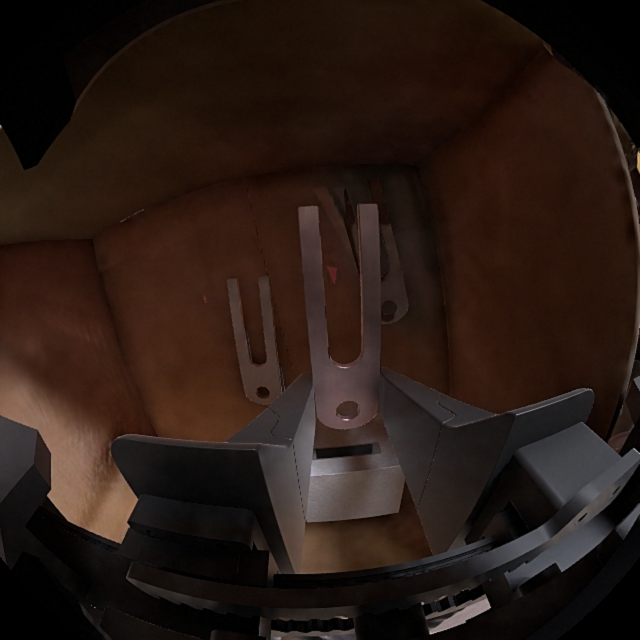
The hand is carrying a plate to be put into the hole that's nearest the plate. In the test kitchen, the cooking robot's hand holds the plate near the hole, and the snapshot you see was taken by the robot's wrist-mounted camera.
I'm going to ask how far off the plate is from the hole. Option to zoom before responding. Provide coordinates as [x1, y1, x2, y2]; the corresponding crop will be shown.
[230, 190, 620, 580]
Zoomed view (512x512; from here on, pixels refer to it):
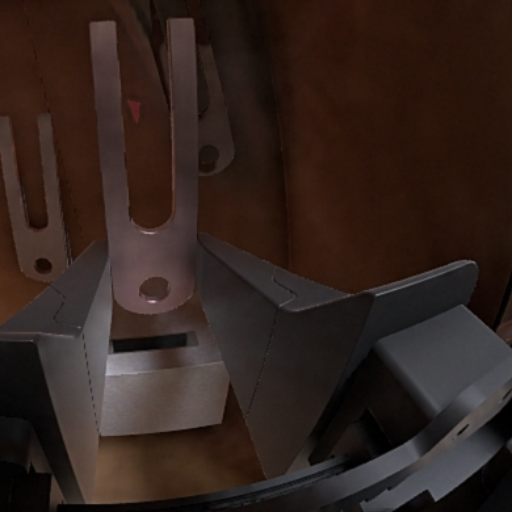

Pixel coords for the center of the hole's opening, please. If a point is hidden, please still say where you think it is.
[150, 343]

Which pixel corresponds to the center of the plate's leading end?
[154, 311]

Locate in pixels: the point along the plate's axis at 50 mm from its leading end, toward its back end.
[149, 161]

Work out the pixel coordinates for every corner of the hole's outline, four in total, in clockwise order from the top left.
[111, 340], [187, 332], [190, 345], [111, 353]

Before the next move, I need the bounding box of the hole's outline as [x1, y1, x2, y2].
[111, 332, 190, 353]

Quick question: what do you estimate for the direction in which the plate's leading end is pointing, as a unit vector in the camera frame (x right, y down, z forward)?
[0.07, 0.95, 0.29]

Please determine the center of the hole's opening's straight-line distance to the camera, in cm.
14.7 cm

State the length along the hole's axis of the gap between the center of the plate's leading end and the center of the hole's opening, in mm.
27.5 mm

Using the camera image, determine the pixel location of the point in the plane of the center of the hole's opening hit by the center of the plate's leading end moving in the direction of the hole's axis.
[156, 367]

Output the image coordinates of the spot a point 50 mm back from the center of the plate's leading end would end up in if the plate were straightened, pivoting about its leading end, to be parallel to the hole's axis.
[147, 161]

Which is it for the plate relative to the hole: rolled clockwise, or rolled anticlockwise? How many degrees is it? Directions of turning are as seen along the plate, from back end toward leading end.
Anticlockwise, 1.4°

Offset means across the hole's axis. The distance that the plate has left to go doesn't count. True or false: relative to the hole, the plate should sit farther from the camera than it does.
True

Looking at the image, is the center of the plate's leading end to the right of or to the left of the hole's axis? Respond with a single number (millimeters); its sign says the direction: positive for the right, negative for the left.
1.9

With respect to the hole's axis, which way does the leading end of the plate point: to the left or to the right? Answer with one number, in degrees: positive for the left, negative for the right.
0.6
